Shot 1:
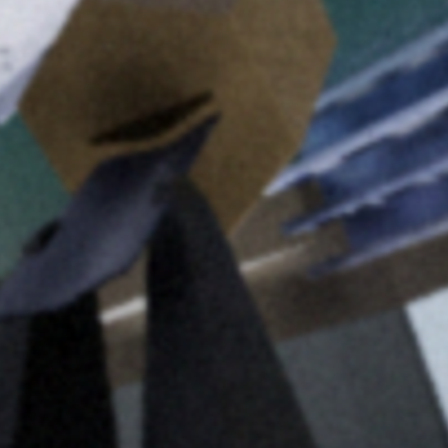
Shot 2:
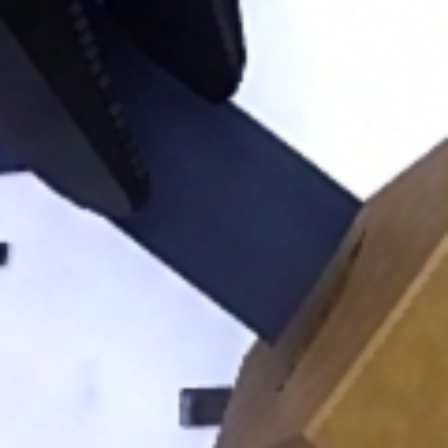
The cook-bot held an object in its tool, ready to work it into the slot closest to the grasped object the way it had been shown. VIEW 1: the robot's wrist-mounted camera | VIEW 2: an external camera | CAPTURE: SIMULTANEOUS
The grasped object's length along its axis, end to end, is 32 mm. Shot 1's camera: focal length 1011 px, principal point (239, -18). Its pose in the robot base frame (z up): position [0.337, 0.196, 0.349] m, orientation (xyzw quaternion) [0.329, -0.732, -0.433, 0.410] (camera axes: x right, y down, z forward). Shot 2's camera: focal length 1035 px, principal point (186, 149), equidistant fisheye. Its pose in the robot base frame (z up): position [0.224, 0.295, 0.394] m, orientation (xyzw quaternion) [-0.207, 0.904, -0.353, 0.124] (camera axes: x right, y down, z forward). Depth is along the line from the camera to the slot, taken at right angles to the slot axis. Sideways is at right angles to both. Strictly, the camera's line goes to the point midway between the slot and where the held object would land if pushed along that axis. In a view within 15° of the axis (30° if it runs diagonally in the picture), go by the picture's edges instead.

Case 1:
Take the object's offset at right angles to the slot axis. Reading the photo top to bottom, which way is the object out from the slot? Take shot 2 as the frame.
Toward the top

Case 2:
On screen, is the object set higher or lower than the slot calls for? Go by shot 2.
higher

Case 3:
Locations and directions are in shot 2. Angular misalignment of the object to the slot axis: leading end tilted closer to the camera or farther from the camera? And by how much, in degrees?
6° closer

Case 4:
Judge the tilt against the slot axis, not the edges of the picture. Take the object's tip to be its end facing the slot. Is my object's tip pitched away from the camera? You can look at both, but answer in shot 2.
No.

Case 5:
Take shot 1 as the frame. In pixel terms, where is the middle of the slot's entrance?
(152, 126)

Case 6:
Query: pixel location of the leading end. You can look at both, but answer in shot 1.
(162, 142)

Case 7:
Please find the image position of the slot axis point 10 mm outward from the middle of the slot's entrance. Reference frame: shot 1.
(123, 174)

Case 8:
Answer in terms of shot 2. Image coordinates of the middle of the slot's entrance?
(331, 302)

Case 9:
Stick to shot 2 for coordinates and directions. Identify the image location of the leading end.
(325, 269)

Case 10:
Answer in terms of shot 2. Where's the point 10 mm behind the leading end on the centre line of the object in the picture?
(220, 189)

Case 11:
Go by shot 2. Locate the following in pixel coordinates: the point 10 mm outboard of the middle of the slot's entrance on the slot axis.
(227, 225)

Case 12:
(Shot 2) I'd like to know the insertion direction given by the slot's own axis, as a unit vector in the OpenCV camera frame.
[0.80, 0.60, 0.05]

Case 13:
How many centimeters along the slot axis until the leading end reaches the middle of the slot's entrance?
0.21 cm

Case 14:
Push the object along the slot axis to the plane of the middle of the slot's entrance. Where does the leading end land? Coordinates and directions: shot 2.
(346, 284)

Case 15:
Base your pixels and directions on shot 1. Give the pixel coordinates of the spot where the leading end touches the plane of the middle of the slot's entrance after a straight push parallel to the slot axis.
(167, 132)
